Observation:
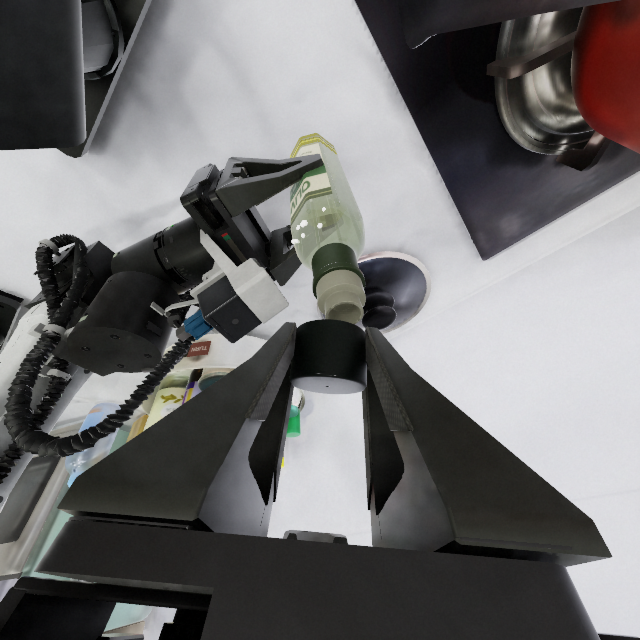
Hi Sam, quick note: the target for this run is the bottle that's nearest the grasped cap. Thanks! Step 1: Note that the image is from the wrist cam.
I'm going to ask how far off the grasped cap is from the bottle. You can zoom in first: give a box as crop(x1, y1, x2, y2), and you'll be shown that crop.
crop(250, 260, 400, 410)
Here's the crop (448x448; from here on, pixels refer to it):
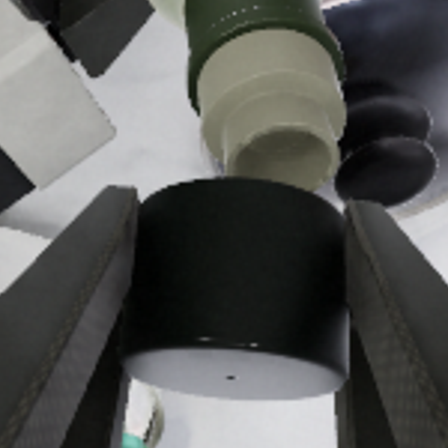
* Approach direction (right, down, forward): [-0.10, -0.74, 0.66]
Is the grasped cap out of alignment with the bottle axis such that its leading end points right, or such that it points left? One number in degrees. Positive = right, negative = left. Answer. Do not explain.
12.3
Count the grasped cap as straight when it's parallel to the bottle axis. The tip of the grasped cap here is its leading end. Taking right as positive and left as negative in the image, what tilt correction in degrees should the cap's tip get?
-12.3°
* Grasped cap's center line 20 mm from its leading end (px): (232, 362)
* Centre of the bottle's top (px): (283, 166)
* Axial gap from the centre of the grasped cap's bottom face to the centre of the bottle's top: 15.4 mm
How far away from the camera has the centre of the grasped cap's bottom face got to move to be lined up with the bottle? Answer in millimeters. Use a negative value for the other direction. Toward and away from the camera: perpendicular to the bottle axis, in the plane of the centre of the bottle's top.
6.6
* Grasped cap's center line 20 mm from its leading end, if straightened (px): (260, 348)
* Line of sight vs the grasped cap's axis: 66.0 degrees
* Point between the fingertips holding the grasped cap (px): (240, 226)
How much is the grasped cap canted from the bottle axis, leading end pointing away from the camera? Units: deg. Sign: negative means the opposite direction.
-12.8
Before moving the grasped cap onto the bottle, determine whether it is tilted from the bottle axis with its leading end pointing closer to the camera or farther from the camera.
Closer
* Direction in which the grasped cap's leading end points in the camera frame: [0.08, -0.89, 0.46]
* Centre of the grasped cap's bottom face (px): (241, 224)
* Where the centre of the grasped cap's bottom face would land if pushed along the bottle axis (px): (229, 148)
